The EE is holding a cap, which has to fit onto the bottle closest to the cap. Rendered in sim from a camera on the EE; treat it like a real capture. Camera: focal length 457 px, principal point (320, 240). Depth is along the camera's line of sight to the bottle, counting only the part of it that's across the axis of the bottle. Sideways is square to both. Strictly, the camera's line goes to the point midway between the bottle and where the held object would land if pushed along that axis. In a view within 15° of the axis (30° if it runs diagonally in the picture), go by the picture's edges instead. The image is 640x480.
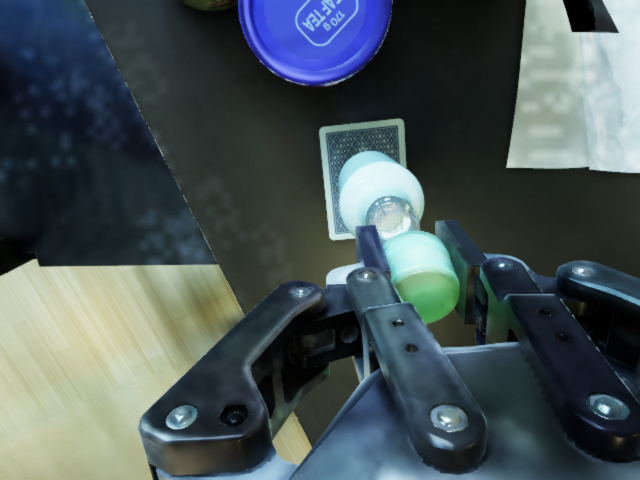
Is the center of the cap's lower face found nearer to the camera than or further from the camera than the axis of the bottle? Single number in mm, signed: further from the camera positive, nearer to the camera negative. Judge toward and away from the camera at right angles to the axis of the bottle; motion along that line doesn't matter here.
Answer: 1.7
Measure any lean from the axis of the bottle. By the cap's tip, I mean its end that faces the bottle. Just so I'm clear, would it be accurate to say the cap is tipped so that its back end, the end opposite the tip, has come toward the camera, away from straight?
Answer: No
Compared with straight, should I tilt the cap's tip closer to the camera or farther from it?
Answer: Farther from the camera.
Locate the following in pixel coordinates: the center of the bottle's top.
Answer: (397, 234)
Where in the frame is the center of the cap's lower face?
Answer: (411, 261)
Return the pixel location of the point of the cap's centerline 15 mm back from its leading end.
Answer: (419, 287)
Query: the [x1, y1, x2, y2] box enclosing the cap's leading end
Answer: [375, 230, 447, 289]
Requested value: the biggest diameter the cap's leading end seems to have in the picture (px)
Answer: 73
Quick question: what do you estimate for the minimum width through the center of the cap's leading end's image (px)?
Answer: 58
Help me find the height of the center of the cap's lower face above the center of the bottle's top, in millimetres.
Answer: 32.4
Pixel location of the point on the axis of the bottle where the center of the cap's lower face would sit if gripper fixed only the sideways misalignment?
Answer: (409, 256)
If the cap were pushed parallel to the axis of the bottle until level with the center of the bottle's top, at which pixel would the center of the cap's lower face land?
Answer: (398, 237)
